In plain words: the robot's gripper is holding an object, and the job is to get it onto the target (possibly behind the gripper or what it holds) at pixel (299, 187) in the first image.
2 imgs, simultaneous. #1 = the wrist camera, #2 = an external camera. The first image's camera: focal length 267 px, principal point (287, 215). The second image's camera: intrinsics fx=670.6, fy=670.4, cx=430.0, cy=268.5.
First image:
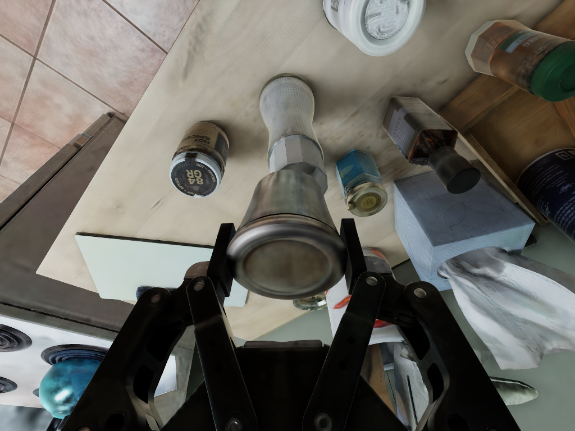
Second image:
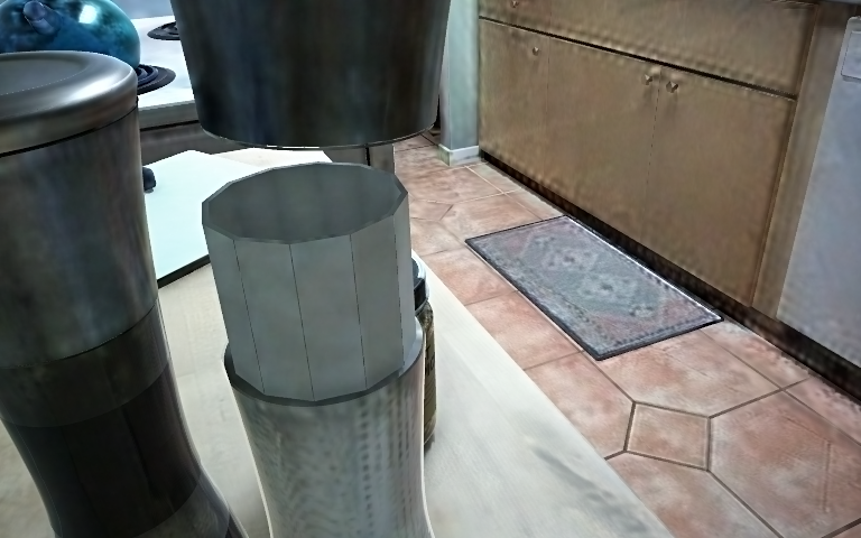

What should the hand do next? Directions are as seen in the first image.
Swing the object's back end 4.1° right and 2.2° to the far side, pivoting on its leading end. Shift the object 0.009 m right and 0.002 m to the far side. Then slide it straight on.
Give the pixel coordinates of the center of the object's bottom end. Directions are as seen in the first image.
(288, 198)
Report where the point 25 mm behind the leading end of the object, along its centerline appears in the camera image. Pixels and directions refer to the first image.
(287, 223)
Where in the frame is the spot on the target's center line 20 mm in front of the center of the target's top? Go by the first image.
(302, 204)
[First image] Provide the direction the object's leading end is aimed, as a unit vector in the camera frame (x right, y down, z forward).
[0.02, -0.66, 0.75]
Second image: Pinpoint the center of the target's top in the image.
(305, 197)
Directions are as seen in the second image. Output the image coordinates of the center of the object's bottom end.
(321, 119)
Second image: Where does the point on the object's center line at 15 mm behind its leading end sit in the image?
(317, 44)
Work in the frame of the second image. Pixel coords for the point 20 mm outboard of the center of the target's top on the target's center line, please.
(291, 102)
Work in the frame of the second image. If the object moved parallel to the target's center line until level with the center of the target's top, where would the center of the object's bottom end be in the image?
(328, 182)
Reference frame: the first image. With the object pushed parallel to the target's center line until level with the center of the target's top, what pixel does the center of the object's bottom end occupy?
(287, 186)
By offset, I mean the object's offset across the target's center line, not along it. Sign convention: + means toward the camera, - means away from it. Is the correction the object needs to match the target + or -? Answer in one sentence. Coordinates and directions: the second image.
The correction is +.
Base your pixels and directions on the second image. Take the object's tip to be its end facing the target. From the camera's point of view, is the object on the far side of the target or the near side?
The far side
